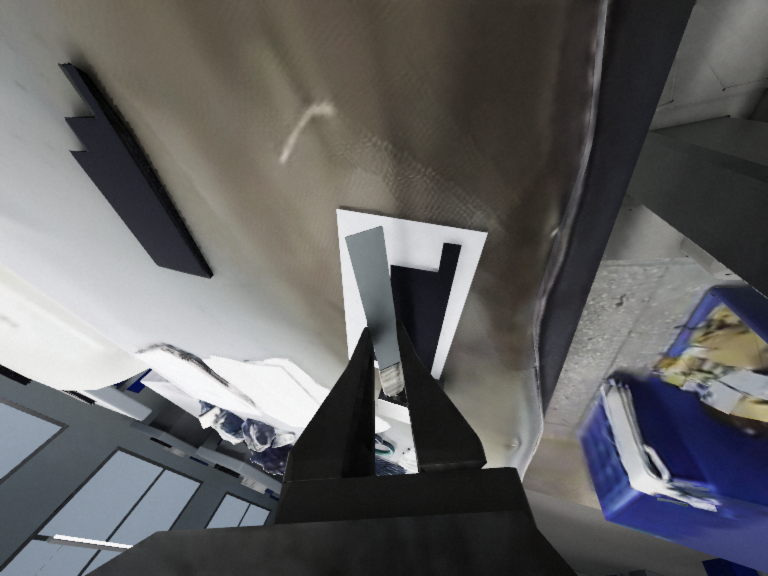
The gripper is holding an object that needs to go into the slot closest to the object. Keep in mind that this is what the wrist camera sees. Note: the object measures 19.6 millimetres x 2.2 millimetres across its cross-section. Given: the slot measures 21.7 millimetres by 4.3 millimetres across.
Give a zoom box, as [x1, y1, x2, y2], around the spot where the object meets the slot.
[350, 320, 450, 420]
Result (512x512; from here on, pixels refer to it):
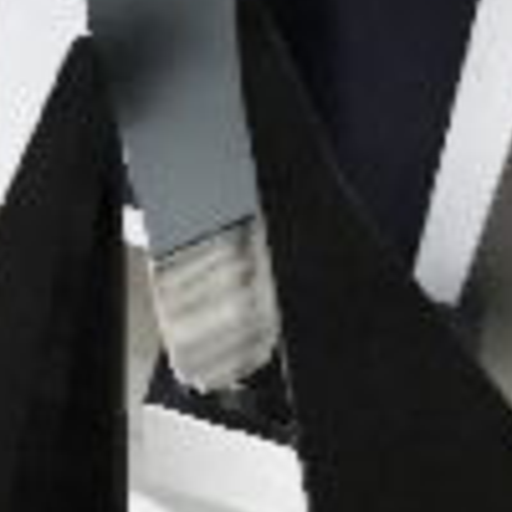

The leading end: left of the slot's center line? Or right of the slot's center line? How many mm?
2.0 mm left

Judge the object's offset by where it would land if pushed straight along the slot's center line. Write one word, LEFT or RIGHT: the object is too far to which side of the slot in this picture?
LEFT

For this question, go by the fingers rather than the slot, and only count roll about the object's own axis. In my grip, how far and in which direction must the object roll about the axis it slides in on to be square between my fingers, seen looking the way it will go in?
21° clockwise

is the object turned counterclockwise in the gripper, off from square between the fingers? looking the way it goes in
yes

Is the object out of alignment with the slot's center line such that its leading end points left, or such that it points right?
Right

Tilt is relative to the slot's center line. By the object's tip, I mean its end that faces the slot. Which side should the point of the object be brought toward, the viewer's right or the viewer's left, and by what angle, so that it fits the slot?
The viewer's left, 7°

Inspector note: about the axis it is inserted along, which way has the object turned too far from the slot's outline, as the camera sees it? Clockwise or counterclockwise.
counterclockwise

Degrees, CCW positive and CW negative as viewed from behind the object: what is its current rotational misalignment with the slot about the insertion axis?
40°

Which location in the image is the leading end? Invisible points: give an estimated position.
(235, 374)

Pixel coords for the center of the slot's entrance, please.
(245, 400)

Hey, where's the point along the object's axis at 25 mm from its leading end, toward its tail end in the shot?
(220, 298)

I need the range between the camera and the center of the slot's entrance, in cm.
22.5 cm

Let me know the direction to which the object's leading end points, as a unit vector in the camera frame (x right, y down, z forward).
[0.12, 0.75, 0.65]

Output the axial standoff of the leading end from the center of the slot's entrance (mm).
9.1

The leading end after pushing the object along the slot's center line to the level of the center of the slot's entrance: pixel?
(233, 399)

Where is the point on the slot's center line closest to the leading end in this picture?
(247, 375)
